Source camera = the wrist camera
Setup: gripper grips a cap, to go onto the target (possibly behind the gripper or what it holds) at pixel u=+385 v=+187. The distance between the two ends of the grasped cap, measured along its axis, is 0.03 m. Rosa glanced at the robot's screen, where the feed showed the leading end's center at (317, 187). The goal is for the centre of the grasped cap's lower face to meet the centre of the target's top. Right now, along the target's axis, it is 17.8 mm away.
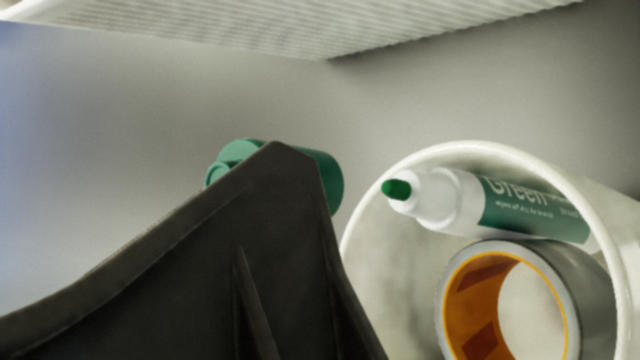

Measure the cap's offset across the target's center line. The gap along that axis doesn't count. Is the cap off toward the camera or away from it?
away
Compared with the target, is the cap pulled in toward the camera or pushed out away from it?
Pushed out
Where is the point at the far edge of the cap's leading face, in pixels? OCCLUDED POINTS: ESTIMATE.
(290, 185)
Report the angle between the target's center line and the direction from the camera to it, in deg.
37 deg
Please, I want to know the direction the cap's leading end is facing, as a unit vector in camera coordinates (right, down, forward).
[0.66, 0.04, 0.75]
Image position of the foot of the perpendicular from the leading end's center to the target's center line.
(337, 184)
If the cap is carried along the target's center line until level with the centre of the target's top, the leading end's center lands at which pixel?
(365, 190)
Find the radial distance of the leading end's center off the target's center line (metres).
0.006 m
